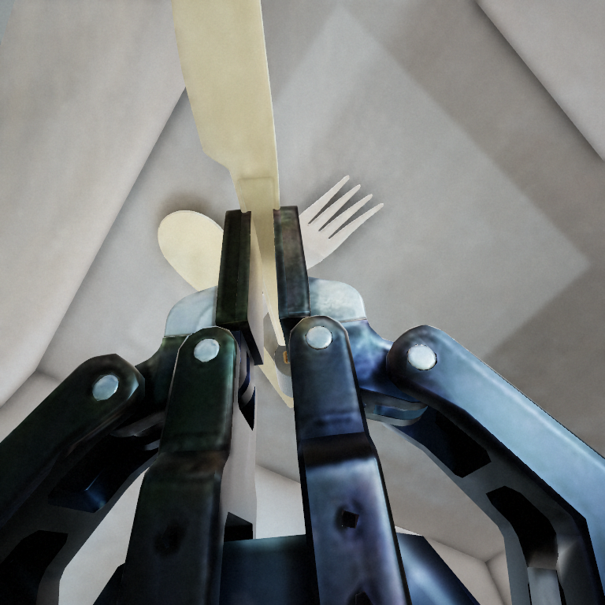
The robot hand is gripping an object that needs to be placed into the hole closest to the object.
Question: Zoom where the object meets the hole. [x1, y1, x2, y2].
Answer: [240, 300, 340, 400]
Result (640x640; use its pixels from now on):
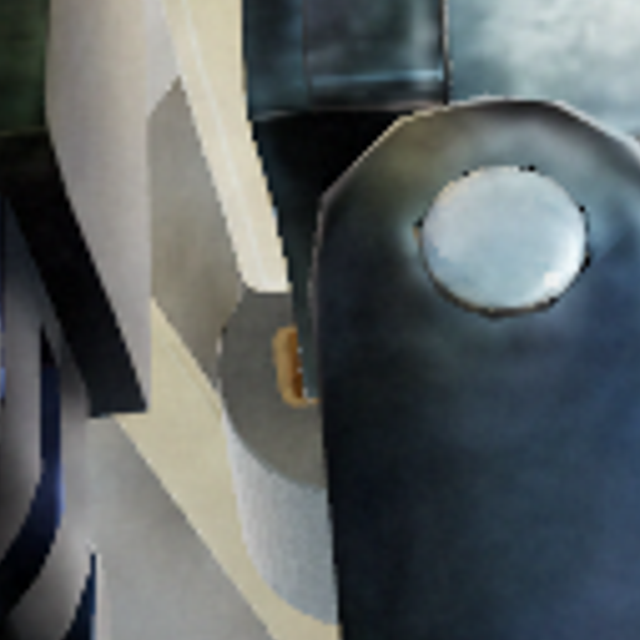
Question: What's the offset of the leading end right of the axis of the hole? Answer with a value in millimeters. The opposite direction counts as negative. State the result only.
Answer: -4
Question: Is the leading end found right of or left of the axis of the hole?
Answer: Left
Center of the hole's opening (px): (357, 361)
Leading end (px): (293, 276)
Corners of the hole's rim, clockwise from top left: (283, 332), (426, 321), (433, 391), (286, 401)
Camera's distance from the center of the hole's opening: 17.0 cm
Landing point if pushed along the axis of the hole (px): (303, 372)
